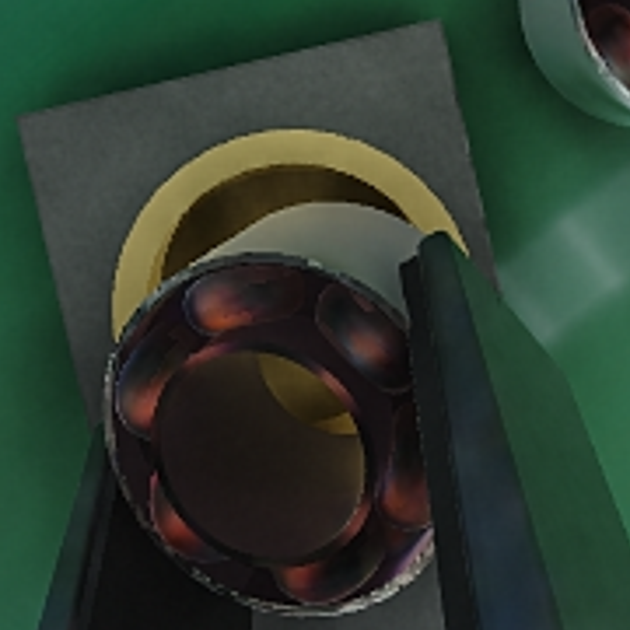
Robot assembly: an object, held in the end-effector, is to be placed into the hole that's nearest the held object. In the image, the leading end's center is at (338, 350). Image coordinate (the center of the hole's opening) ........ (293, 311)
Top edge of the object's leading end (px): (335, 200)
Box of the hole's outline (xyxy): [146, 163, 443, 458]
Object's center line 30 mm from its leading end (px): (277, 431)
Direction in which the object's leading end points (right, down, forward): [0.32, -0.13, 0.94]
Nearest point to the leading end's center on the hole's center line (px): (293, 322)
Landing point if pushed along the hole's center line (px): (336, 338)
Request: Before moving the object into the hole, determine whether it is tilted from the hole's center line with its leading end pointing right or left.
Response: Right
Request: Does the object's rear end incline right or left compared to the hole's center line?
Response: Left
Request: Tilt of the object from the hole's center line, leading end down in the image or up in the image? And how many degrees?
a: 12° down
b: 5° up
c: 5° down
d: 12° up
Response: b
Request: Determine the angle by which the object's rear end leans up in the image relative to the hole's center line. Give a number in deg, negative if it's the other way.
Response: -5
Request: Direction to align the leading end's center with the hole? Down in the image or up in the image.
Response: Up
